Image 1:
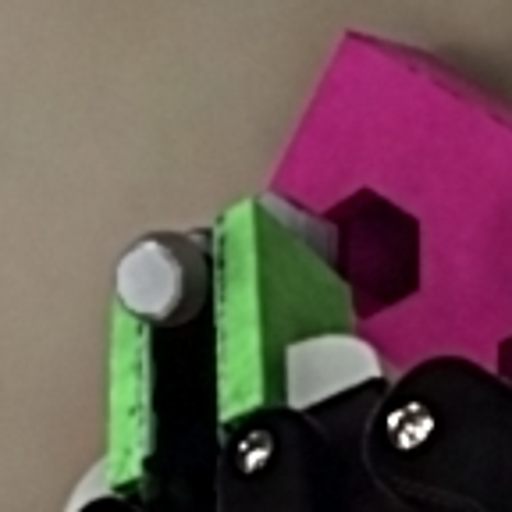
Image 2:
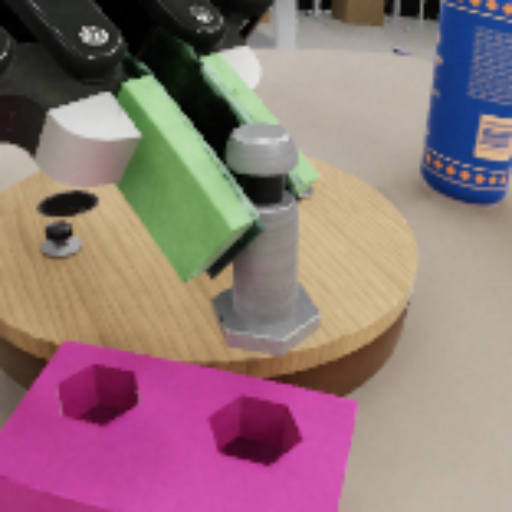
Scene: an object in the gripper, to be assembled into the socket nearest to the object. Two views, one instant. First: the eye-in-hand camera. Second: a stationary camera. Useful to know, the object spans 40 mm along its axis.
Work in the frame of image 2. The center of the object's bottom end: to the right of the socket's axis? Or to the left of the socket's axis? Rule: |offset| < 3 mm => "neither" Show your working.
Leading end at (265, 324), socket at (254, 428)
Gap along the axis ≈ 29.7 mm
Pushed straight in, it lands at (255, 429)
Its miss has a component of 0.4 px to the right
Scale that way ≈ 4.33 px/mm
Offset = 0.4 / 4.33 = 0.1 mm
=> neither

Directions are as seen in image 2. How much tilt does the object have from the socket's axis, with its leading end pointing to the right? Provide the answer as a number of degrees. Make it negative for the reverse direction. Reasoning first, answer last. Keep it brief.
Leading end at (265, 324)
30 mm back along its center line: (263, 186)
If it were straight, that would be at (274, 185)
The difference has a component of 10.8 px to the left
At about 5.92 px/mm, that's 10.8 / 5.92 = 1.8 mm
Its rear end leans asin(1.8 / 30) = 3° that way, so its leading end points to the right
=> +3

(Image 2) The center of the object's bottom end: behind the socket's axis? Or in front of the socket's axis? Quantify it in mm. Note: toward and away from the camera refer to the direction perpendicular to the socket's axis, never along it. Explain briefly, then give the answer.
Image 2: leading end at (265, 324), socket at (254, 428)
Image 1: leading end at (283, 262), socket at (365, 253)
Let g be the gap along the axis, d the offset away from image 2's camera, and s the offset to the right in image 2
s ≈ 0.1 mm
In image 2 it looks 20.6 mm out along the axis: 0.7 g + 0.72 d = 20.6
In image 1 it looks -0.2 mm across the axis (down is positive): 0.87 d - 0.48 s = -0.2
Solving: g = 29.6 mm, d = -0.2 mm
=> 0.2 mm in front
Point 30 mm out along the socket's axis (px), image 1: (282, 263)
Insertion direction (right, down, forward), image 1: [0.52, -0.11, 0.84]
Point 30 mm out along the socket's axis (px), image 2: (264, 323)
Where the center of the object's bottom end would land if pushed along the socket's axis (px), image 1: (365, 252)

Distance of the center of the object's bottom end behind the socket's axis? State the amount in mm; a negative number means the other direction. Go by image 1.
0.0
